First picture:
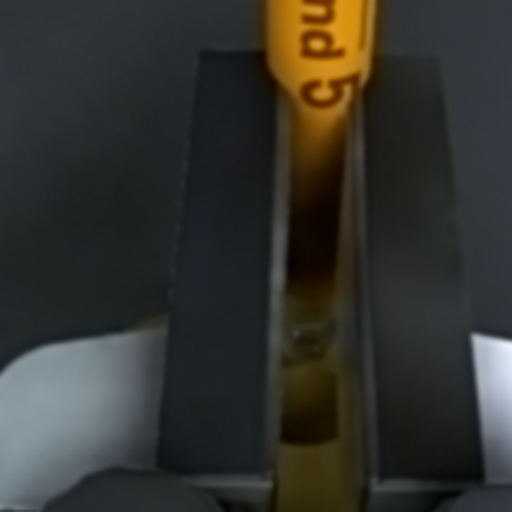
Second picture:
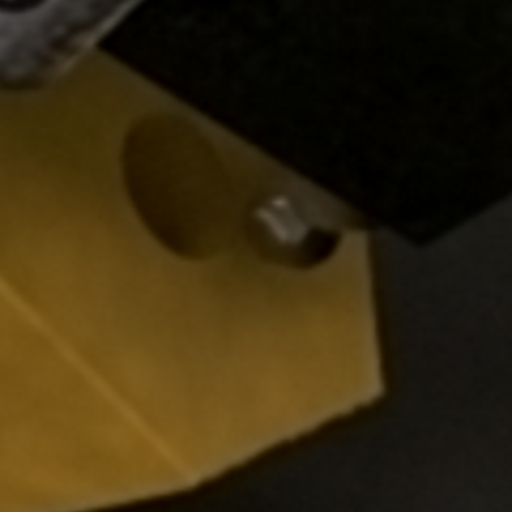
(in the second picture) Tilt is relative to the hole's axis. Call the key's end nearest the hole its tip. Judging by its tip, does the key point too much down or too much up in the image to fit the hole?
down

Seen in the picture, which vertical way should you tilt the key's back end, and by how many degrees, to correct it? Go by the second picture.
Down, 12°

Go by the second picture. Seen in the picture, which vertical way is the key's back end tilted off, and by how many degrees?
Up, 12°

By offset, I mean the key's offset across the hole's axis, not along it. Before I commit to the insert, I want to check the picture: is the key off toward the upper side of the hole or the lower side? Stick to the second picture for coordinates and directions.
It's off toward the lower side in the picture.

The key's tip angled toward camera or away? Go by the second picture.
away

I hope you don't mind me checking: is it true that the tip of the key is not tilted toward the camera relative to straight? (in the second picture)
Yes

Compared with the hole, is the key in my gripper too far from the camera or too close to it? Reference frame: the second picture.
It's too far from the camera.

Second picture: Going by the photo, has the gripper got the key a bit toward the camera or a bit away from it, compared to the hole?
A bit away from the camera, 3.0 mm.
